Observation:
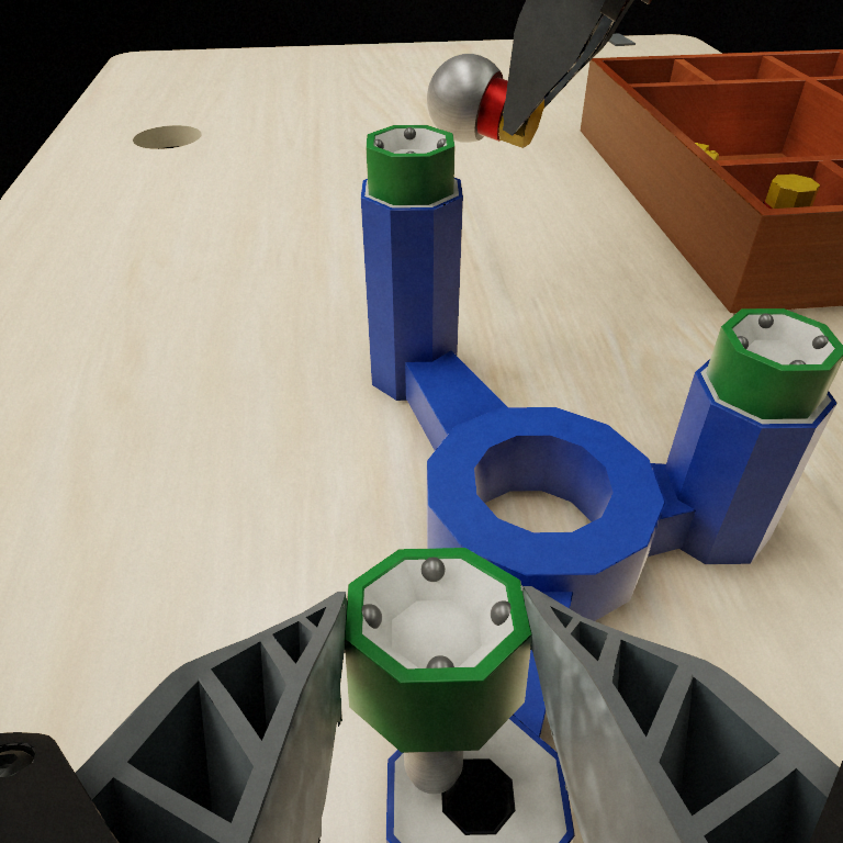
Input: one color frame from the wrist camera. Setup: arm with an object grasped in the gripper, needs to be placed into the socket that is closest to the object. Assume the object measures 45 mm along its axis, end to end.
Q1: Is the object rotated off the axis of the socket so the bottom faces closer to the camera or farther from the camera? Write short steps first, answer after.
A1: If it were straight, the object would be seen about 23° from end-on
It's seen about 33° from end-on
Its upper end leans 33 - 23 = 10° farther from the camera, so its bottom points closer to the camera
=> closer
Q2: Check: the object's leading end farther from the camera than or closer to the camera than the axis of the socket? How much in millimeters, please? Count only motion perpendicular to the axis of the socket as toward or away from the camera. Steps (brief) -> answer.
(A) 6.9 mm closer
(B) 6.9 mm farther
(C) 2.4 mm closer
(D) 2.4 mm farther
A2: Bottom at (433, 771), socket at (477, 795)
Gap along the axis ≈ 3.0 mm
Pushed straight in, it lands at (433, 778)
Its miss has a component of 12.6 px farther from the camera
Scale that way ≈ 5.21 px/mm
Offset = 12.6 / 5.21 = 2.4 mm
=> D
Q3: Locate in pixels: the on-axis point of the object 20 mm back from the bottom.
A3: (434, 705)
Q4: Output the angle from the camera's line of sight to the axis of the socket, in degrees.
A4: 22
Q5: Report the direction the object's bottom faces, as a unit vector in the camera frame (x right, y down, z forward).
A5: [0.00, 0.86, 0.51]
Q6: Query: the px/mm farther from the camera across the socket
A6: 5.3
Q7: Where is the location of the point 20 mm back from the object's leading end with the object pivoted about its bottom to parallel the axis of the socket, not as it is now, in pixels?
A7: (434, 723)
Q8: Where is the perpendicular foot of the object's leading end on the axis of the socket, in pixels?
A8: (478, 789)
